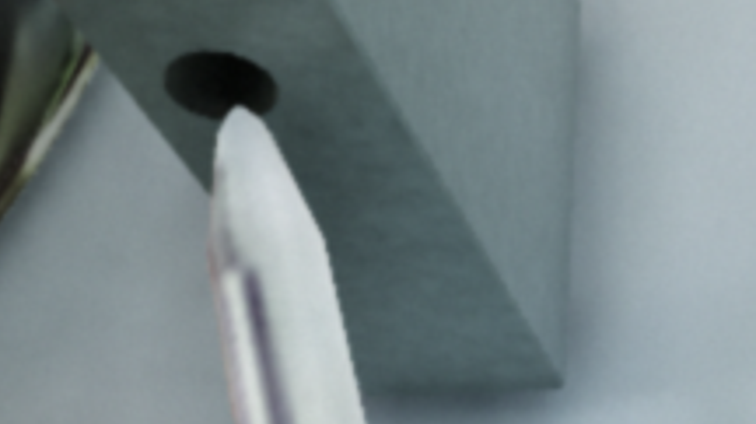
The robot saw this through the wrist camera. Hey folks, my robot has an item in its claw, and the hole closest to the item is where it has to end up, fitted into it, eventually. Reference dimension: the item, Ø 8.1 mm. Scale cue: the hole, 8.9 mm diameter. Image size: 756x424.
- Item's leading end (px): [237, 110]
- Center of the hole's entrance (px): [220, 87]
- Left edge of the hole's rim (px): [162, 76]
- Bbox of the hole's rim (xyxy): [162, 51, 278, 121]
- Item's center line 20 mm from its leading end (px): [280, 330]
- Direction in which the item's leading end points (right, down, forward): [-0.10, -0.73, 0.67]
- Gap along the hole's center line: 2.0 mm
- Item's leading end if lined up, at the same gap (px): [216, 109]
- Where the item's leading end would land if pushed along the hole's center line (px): [242, 89]

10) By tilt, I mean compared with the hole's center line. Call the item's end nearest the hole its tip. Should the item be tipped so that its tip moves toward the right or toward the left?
Its tip should move toward the right.

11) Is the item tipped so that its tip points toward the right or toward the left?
Its tip points toward the left.

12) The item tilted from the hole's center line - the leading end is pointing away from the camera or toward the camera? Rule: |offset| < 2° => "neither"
Away

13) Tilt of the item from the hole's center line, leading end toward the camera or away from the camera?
Away

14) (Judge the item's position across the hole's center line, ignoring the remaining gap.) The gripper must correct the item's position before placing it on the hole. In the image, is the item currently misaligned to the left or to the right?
To the right

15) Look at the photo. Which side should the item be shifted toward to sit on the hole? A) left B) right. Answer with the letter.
A
